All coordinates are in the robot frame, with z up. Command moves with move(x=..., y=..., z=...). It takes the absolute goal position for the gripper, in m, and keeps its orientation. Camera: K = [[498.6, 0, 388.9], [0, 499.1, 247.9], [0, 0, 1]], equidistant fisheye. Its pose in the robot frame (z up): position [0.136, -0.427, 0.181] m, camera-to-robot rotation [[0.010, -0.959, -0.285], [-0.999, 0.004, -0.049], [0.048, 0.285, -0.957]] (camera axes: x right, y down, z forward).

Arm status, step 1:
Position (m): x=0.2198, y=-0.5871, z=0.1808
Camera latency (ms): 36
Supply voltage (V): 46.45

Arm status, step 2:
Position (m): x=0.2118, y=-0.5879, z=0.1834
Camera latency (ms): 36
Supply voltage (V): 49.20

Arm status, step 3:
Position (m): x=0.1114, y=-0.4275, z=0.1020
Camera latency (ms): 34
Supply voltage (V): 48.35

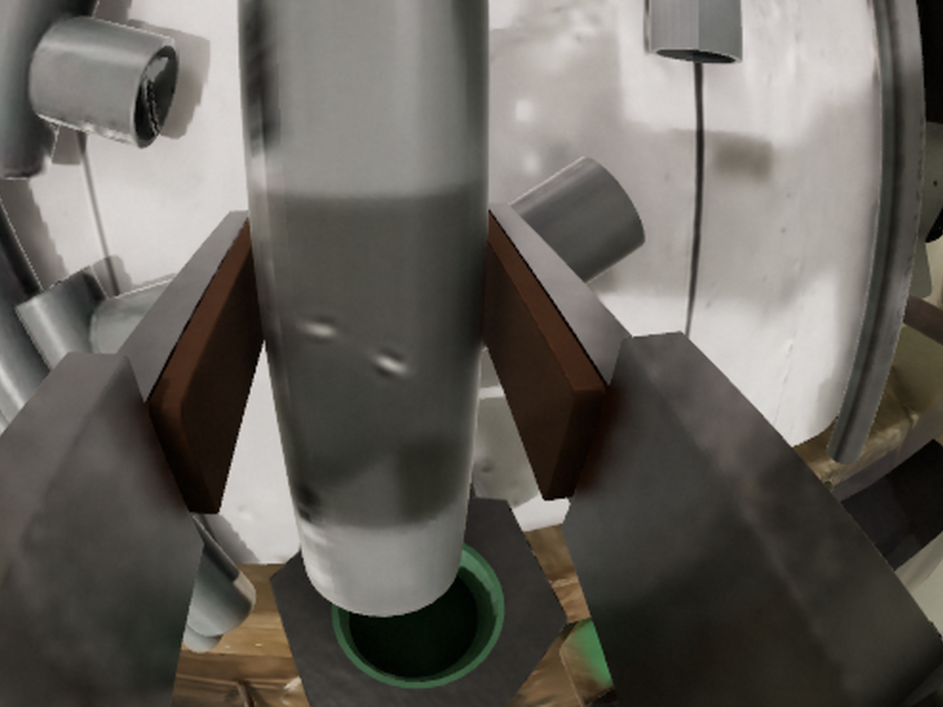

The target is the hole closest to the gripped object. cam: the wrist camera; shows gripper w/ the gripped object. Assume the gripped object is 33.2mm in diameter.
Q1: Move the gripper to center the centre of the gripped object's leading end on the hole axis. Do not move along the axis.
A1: move(x=0.1065, y=-0.4349, z=0.1127)
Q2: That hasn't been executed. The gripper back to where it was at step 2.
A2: move(x=0.2118, y=-0.5879, z=0.1834)
